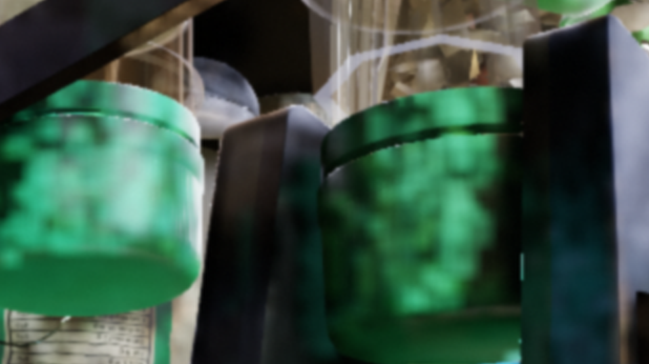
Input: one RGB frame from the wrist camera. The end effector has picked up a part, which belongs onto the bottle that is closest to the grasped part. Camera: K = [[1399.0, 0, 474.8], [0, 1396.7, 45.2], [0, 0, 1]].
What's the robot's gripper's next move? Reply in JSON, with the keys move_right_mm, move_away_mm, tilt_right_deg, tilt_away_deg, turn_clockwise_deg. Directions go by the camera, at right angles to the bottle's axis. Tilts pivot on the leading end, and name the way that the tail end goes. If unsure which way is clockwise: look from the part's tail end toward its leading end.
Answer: {"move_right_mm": -2.5, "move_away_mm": -1.7, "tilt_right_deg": 1, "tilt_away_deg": -5, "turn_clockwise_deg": 0}
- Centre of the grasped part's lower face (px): (463, 140)
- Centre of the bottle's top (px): (431, 93)
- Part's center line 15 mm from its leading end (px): (477, 308)
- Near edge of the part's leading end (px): (459, 86)
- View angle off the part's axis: 70 degrees
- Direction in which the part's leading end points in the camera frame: [-0.08, -0.91, 0.40]
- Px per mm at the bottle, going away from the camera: 5.1
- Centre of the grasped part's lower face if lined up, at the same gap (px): (434, 134)
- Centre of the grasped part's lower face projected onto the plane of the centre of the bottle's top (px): (459, 99)
